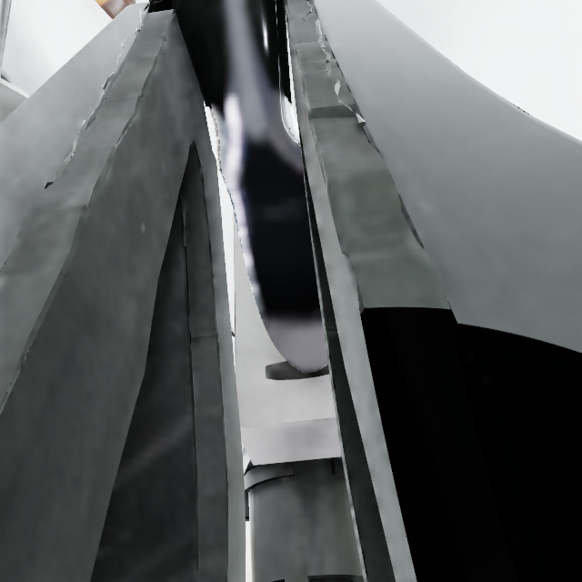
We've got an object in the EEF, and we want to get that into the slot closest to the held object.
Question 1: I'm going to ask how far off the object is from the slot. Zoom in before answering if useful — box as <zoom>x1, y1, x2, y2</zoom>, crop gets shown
<zoom>180, 210, 420, 450</zoom>
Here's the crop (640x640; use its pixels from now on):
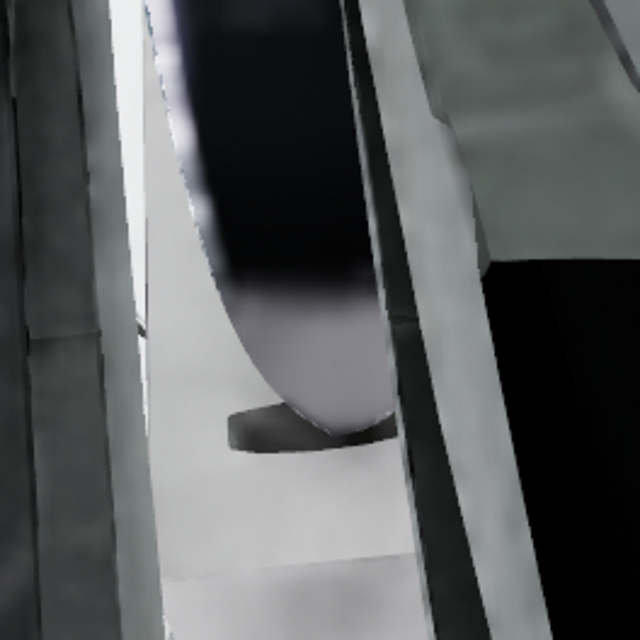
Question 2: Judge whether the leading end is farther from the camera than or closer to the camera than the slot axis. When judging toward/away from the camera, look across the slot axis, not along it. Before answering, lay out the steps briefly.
Leading end at [347, 431], slot at [324, 423]
Gap along the axis ≈ 0.2 mm
Pushed straight in, it lands at [347, 432]
Its miss has a component of 13.1 px closer to the camera
Scale that way ≈ 8.27 px/mm
Offset = 13.1 / 8.27 = 1.6 mm
=> Closer
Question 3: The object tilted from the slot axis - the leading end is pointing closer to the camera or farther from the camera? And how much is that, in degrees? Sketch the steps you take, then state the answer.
If it were straight, the object would be seen about 27° from end-on
It's seen about 15° from end-on
Its back end leans 27 - 15 = 12° closer to the camera, so its leading end points farther from the camera
=> 12° farther
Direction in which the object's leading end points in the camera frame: [0.07, 0.39, 0.92]
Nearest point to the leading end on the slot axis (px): [324, 422]
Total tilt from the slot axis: 11°
